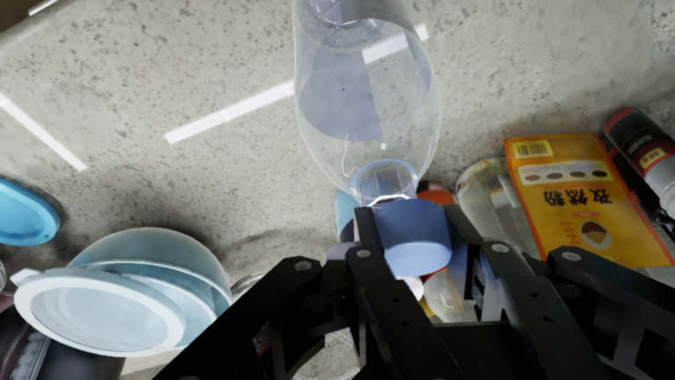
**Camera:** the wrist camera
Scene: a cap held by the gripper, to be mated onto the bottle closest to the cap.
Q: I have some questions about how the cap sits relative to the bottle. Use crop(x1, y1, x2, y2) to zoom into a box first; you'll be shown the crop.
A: crop(350, 150, 480, 280)
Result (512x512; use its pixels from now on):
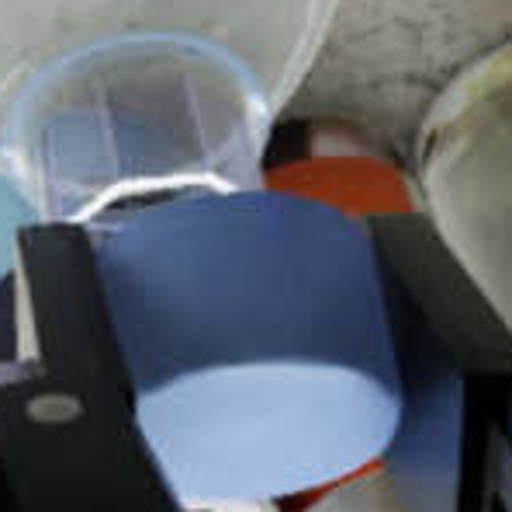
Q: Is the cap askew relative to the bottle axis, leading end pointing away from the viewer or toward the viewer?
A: toward
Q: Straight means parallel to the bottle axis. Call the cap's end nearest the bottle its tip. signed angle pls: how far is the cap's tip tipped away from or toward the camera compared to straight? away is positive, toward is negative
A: -7°
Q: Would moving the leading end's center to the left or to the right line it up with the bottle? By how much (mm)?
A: 5.9 mm left
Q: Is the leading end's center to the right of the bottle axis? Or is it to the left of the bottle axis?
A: right
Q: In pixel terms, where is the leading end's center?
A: [225, 275]
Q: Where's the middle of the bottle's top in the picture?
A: [160, 252]
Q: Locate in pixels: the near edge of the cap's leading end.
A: [206, 192]
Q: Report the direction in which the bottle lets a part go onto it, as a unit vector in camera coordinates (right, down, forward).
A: [-0.07, -0.71, 0.70]
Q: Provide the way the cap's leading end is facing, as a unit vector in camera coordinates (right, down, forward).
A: [-0.03, -0.79, 0.61]
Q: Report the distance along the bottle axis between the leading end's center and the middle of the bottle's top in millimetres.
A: 4.7 mm
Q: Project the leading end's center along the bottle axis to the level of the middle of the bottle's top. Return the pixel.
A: [216, 241]
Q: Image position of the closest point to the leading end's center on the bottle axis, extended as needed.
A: [168, 287]
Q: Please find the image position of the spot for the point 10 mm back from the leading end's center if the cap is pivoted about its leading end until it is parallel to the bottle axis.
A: [244, 353]
